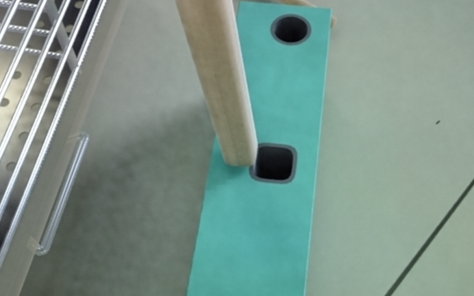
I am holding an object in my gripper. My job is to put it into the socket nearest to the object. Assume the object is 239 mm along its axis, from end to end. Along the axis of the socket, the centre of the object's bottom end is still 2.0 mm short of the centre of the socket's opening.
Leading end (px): (240, 152)
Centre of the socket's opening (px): (273, 162)
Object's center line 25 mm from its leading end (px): (231, 110)
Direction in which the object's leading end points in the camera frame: [0.05, 0.32, 0.95]
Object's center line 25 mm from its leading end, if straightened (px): (236, 94)
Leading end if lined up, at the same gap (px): (273, 159)
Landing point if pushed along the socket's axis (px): (241, 156)

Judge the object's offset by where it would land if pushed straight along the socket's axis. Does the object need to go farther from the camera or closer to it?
Closer to the camera, by 2.5 mm.

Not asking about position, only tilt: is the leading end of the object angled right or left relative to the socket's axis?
Right

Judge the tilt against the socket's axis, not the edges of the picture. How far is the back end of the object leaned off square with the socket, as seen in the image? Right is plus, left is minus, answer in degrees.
-2.9°

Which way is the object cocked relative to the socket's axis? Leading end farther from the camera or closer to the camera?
Farther

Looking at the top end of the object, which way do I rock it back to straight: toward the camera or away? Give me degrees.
Away from the camera, 9.3°
